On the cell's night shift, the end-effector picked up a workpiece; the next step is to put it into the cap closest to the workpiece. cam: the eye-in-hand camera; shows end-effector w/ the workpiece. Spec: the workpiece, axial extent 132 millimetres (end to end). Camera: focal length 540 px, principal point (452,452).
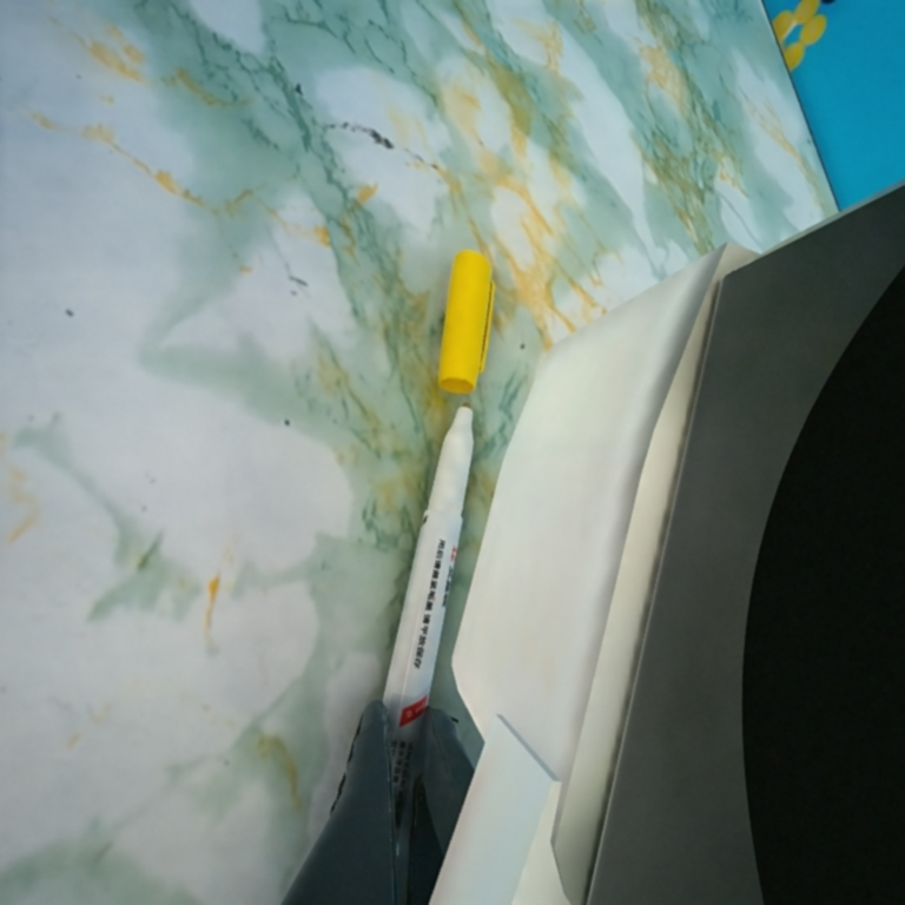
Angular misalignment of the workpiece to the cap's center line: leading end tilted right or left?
right

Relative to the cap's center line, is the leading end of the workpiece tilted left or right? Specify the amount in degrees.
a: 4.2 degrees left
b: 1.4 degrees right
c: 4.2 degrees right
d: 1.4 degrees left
c

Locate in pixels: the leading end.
(467,402)

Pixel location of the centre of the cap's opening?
(456,386)

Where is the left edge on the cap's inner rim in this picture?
(440,383)

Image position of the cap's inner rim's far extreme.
(455,392)

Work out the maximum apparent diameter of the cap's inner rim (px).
33 px

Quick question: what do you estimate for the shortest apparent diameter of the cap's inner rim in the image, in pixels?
14 px

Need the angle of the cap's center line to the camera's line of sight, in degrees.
64.8 degrees

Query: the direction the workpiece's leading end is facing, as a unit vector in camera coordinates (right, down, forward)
[0.19, -0.93, 0.32]

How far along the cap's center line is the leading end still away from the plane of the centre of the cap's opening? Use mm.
5 mm

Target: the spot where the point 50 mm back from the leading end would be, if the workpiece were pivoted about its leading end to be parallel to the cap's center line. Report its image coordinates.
(444,584)

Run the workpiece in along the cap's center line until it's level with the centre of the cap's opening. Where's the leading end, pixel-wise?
(468,387)
